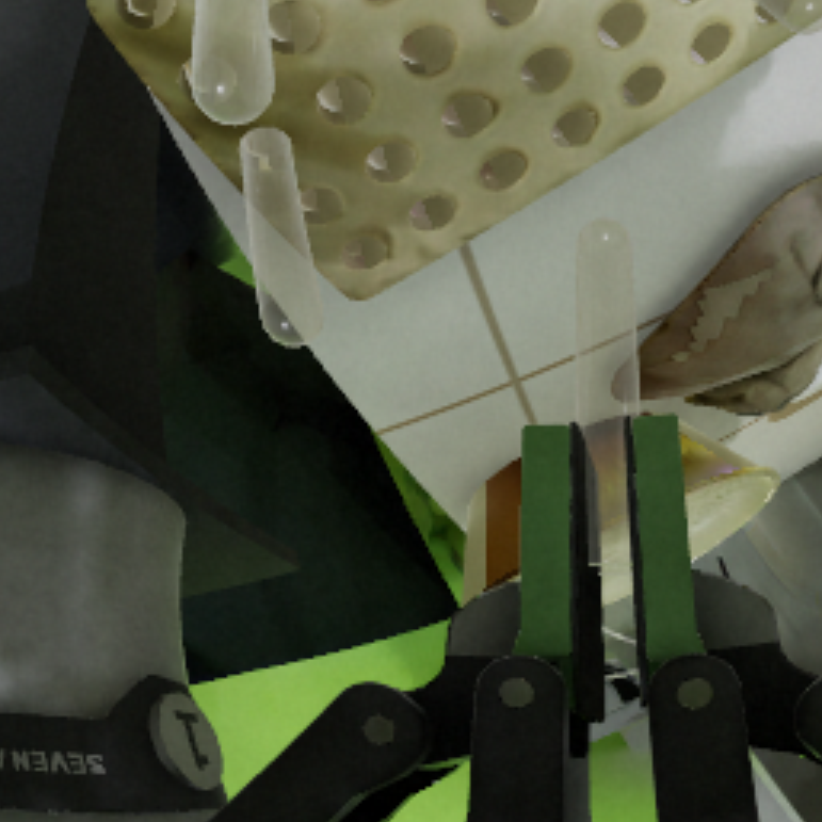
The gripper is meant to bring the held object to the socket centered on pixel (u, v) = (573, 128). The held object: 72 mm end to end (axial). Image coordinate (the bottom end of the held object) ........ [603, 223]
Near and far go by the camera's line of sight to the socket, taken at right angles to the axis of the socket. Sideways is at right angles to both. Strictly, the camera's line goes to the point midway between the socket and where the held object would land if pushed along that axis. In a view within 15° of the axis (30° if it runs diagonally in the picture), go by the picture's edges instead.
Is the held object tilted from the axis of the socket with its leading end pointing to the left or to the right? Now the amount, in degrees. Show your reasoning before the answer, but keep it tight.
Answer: Leading end at [603, 223]
50 mm back along its center line: [608, 448]
If it were straight, that would be at [732, 412]
The difference has a component of 119.9 px to the left
At about 5.82 px/mm, that's 119.9 / 5.82 = 20.6 mm
Its rear end leans asin(20.6 / 50) = 24° that way, so its leading end points to the right
=> 24° right
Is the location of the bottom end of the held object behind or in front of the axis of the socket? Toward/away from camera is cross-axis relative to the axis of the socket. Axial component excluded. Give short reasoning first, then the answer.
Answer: Leading end at [603, 223], socket at [573, 128]
Gap along the axis ≈ 35.6 mm
Pushed straight in, it lands at [540, 123]
Its miss has a component of 22.5 px toward the viewer
Scale that way ≈ 2.84 px/mm
Offset = 22.5 / 2.84 = 7.9 mm
=> in front
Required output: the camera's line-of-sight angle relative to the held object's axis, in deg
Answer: 52
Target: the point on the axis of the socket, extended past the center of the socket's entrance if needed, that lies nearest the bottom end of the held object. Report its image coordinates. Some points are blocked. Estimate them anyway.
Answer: [640, 224]
